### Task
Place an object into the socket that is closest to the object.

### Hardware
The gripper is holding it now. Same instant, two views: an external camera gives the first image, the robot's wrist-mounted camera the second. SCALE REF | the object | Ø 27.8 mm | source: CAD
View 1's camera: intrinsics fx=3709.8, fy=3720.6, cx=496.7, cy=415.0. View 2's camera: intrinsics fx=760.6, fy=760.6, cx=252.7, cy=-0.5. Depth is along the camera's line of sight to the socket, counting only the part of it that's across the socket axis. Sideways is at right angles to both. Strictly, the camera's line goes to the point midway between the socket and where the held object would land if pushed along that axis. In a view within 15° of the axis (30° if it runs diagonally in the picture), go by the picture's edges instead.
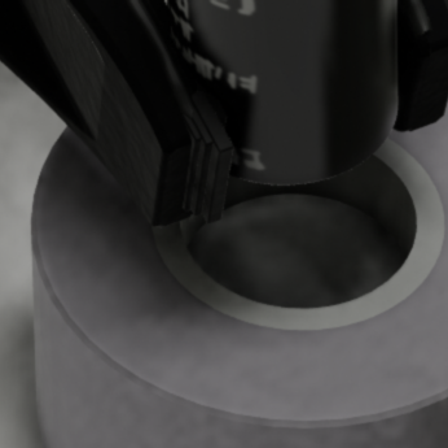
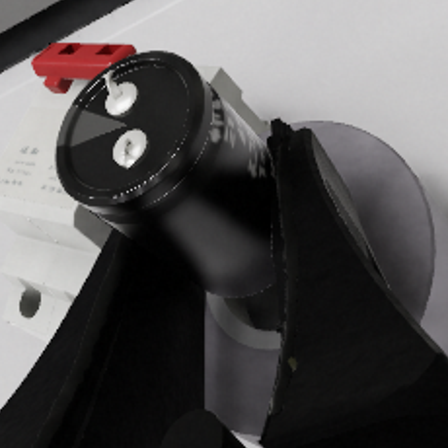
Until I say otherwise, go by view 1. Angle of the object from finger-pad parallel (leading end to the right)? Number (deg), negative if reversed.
0
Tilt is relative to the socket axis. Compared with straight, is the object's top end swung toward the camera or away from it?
The top end is swung away from the camera.
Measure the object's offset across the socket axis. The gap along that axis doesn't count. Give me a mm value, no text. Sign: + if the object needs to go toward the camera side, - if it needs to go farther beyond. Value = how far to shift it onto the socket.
1.1
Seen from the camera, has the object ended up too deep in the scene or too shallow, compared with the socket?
Too deep
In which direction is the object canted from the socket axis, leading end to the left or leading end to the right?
Right
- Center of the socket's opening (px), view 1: (298, 218)
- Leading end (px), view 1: (286, 112)
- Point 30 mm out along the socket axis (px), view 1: (306, 52)
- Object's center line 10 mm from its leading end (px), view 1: (284, 53)
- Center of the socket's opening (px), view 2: (280, 257)
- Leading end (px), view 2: (246, 228)
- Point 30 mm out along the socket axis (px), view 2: (209, 195)
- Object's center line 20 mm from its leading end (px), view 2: (197, 185)
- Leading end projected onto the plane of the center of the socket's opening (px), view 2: (287, 264)
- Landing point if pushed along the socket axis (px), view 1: (282, 211)
